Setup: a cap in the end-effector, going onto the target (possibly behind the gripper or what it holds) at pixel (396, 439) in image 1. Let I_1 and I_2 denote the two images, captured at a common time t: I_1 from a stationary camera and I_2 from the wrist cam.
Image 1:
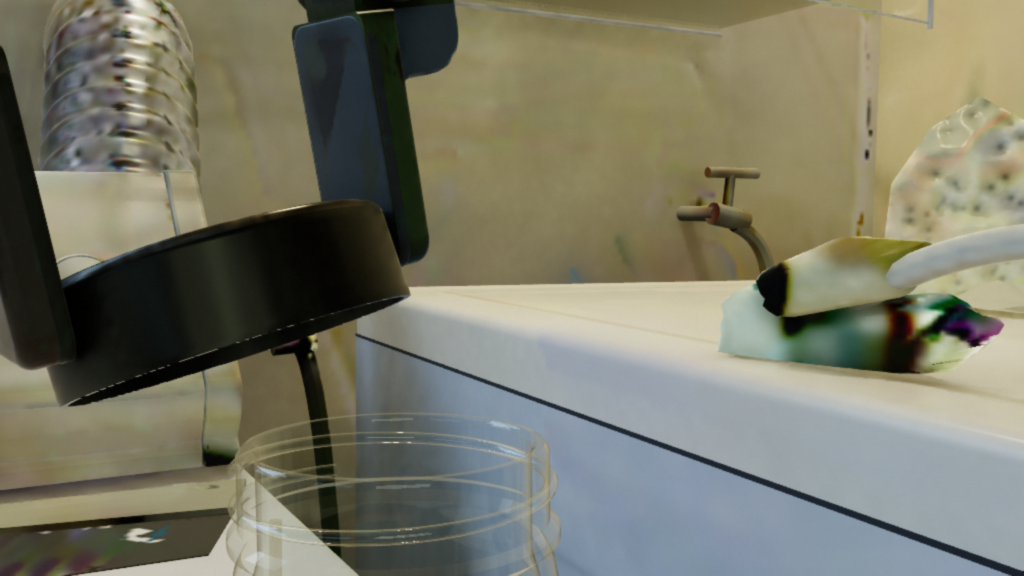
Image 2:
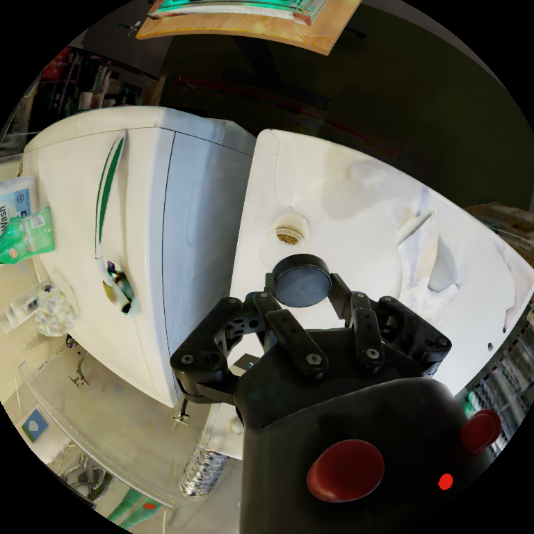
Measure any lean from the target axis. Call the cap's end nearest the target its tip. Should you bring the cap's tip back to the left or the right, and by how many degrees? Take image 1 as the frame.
The left, 17.9°
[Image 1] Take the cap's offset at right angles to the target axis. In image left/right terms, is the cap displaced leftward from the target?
Yes
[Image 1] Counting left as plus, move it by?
-22 mm
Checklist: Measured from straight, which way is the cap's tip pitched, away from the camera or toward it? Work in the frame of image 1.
The tip is pitched 9.3° toward the camera.
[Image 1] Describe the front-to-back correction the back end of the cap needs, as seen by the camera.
Leaning toward the camera
